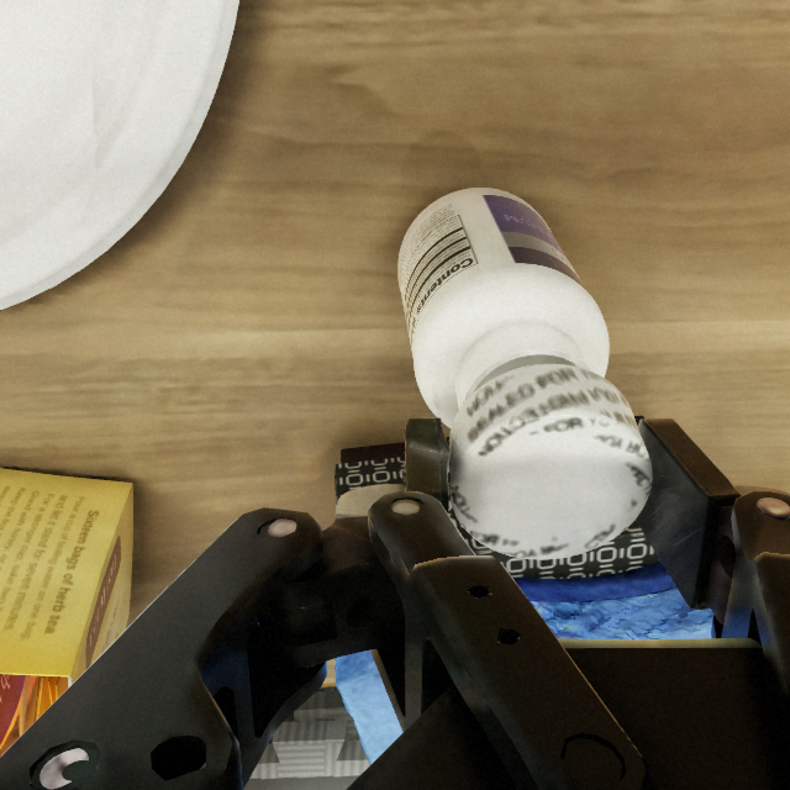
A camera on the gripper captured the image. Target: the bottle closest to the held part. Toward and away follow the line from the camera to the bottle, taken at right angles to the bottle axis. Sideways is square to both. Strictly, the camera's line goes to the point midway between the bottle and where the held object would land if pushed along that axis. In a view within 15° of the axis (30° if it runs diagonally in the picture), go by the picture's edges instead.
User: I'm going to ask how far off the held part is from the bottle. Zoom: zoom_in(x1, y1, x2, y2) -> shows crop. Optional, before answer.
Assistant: zoom_in(360, 240, 680, 560)
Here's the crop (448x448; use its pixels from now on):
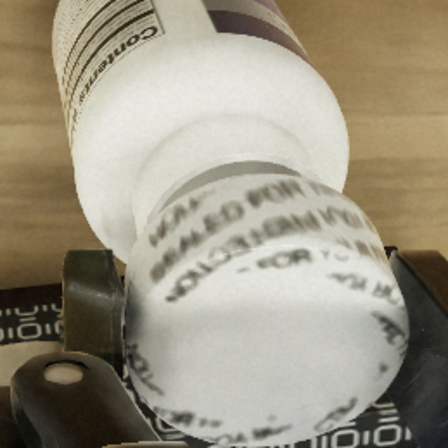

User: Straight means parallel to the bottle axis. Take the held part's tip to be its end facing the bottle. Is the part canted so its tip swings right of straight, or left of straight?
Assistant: Right

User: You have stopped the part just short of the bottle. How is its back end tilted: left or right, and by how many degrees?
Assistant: Left, 5.1°

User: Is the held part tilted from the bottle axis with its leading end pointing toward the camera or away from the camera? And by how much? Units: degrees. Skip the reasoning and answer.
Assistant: toward, 3.9°

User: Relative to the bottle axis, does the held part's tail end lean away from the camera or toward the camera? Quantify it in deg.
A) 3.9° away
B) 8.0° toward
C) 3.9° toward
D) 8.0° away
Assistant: A

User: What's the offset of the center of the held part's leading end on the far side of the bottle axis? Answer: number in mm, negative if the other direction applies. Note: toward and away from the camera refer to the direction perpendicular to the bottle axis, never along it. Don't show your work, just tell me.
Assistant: 0

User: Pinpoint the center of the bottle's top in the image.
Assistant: [240, 241]

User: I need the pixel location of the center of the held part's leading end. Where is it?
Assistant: [252, 272]

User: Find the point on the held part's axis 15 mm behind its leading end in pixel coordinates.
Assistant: [269, 344]

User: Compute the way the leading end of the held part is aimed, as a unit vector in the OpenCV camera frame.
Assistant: [-0.01, -0.62, 0.79]

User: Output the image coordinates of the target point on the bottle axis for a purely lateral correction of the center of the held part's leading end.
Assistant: [251, 271]

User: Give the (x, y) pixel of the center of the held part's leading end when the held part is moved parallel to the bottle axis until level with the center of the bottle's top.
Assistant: [241, 242]

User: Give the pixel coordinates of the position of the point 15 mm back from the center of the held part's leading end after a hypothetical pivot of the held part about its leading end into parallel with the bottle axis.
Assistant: [276, 336]
